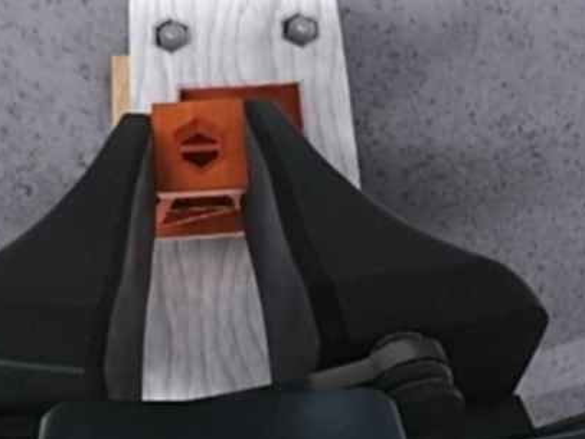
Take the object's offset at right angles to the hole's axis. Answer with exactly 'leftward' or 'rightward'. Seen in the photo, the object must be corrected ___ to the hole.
rightward
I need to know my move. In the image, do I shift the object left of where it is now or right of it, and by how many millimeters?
Right of it, 11 mm
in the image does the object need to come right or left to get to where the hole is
right
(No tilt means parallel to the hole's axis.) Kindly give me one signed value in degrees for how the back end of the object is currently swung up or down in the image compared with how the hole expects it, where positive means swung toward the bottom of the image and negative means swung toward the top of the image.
-2°
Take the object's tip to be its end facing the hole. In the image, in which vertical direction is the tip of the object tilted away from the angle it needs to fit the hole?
Down
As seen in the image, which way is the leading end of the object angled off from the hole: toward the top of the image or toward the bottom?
bottom
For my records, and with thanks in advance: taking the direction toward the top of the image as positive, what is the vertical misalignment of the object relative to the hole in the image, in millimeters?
-9 mm
